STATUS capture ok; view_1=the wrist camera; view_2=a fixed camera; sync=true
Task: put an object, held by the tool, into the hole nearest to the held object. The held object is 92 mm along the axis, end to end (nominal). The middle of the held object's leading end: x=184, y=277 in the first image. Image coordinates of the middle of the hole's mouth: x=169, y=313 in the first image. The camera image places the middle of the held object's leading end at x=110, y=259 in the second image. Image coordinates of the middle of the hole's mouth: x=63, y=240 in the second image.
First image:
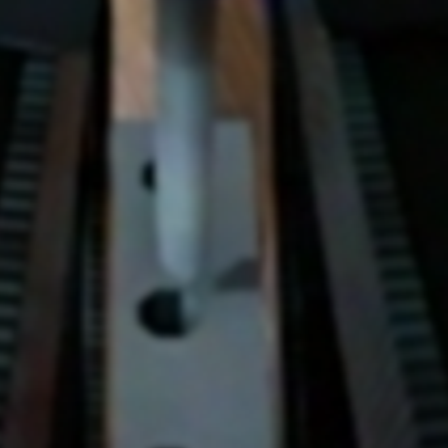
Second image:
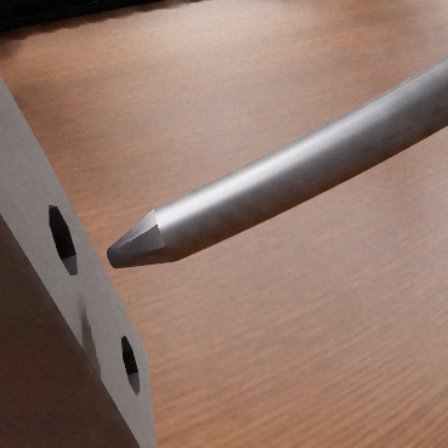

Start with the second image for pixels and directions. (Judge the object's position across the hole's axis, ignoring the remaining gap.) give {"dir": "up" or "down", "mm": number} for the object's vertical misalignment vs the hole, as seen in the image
{"dir": "down", "mm": 4.1}
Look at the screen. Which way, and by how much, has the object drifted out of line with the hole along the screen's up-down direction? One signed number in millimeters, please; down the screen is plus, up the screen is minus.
+4.1 mm
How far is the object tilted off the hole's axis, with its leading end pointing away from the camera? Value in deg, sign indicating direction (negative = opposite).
4
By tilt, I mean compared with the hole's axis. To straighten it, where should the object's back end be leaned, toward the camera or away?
It should be leaned away from the camera.
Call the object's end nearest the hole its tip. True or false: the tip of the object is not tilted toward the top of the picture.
True
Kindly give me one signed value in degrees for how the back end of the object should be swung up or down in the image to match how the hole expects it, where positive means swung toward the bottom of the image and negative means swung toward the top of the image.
+4°
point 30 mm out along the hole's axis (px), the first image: x=166, y=186
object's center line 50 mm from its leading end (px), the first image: x=185, y=58
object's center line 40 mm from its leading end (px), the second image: x=410, y=112
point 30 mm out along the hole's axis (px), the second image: x=296, y=152
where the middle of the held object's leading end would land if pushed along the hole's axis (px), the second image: x=74, y=271
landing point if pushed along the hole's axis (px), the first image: x=185, y=294
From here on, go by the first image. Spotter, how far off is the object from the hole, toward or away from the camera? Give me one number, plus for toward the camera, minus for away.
-3.5 mm
